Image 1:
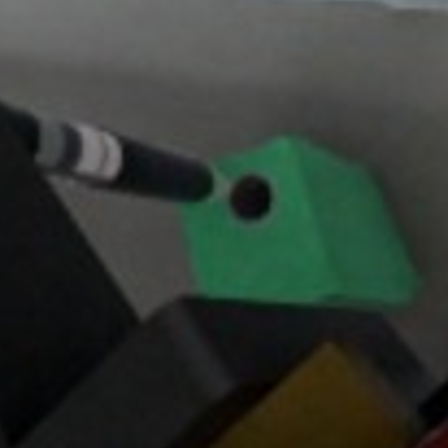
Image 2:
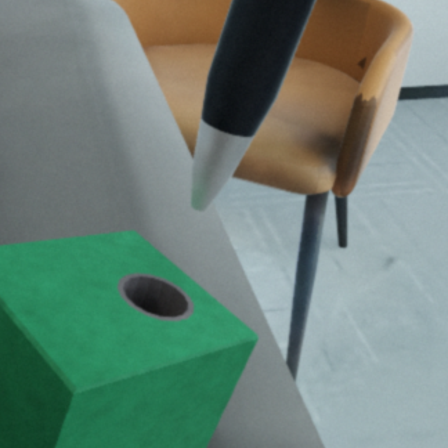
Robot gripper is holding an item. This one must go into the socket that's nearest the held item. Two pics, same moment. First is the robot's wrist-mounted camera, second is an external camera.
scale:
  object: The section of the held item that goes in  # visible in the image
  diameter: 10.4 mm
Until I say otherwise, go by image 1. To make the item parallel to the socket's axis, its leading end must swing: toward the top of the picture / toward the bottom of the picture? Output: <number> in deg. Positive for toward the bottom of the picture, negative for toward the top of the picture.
2
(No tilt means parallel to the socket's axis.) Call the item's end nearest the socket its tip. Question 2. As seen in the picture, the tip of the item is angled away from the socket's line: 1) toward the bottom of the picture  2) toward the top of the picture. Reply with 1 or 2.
2
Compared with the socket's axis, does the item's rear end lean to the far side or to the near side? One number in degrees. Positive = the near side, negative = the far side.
1
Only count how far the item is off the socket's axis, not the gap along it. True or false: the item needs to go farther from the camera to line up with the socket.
True
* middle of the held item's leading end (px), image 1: (226, 189)
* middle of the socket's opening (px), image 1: (250, 198)
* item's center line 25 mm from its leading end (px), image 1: (173, 176)
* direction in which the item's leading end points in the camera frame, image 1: [0.56, 0.25, 0.79]
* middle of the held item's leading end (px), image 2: (198, 207)
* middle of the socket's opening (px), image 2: (155, 296)
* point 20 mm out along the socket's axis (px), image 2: (195, 194)
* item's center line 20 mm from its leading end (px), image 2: (242, 86)
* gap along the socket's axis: 19.3 mm
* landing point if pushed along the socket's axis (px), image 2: (159, 307)
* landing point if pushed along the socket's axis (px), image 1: (262, 201)
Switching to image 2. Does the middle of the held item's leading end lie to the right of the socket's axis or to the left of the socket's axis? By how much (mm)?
right, 1.2 mm
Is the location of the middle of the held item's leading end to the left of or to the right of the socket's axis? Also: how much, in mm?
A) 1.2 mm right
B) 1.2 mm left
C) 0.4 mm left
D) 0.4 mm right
A
